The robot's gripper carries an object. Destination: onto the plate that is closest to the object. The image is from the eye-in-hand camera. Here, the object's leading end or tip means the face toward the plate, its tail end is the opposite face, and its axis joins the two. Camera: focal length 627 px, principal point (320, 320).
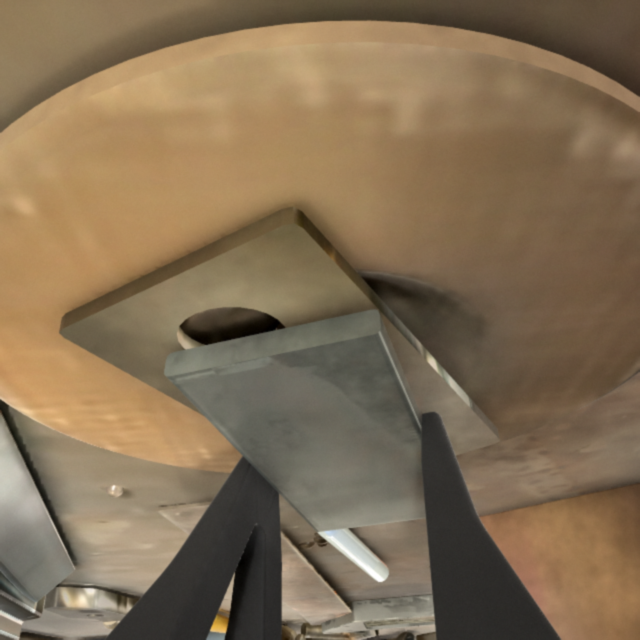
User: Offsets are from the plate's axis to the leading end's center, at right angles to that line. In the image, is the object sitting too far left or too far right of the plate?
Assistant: Right
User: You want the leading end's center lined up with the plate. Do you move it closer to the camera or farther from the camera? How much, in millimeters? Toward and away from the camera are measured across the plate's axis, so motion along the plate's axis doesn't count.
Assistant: Closer, 3.4 mm
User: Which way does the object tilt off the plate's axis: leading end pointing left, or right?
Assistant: Right
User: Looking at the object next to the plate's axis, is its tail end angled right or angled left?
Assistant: Left
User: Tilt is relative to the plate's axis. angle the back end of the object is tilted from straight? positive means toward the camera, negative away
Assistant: +6.2°
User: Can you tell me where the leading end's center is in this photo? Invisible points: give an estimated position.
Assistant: (338, 437)
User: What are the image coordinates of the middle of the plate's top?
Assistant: (325, 406)
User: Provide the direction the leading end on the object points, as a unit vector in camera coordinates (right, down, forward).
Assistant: [-0.01, -0.79, 0.62]
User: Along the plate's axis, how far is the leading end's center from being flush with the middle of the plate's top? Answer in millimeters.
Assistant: 5.9 mm
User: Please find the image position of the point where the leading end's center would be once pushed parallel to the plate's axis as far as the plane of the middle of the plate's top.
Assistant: (336, 412)
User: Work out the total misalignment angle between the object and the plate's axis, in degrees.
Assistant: 6.5 deg
